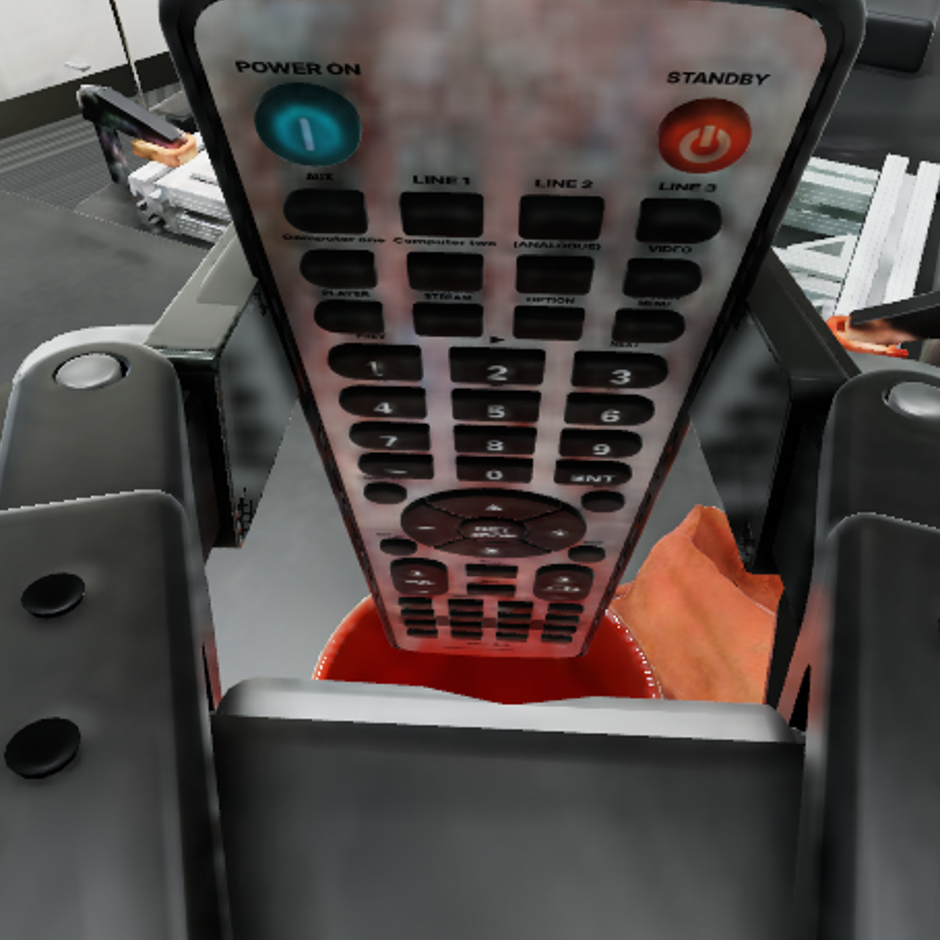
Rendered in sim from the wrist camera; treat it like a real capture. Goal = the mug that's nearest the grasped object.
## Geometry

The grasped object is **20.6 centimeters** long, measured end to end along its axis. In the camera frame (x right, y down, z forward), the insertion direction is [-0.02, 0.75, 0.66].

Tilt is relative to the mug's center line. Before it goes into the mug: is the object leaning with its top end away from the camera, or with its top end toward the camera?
toward
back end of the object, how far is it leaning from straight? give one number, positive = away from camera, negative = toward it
-20°
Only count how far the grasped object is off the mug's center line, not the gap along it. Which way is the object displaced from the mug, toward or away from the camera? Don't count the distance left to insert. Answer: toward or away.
away
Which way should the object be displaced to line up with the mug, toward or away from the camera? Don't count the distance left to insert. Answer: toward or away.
toward
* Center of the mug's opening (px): [485, 699]
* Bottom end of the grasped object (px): [489, 621]
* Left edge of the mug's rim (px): [320, 689]
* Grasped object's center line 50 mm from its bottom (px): [491, 562]
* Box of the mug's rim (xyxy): [318, 565, 652, 873]
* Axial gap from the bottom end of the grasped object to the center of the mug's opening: 7.5 mm
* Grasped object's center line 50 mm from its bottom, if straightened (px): [495, 493]
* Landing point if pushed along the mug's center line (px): [488, 637]
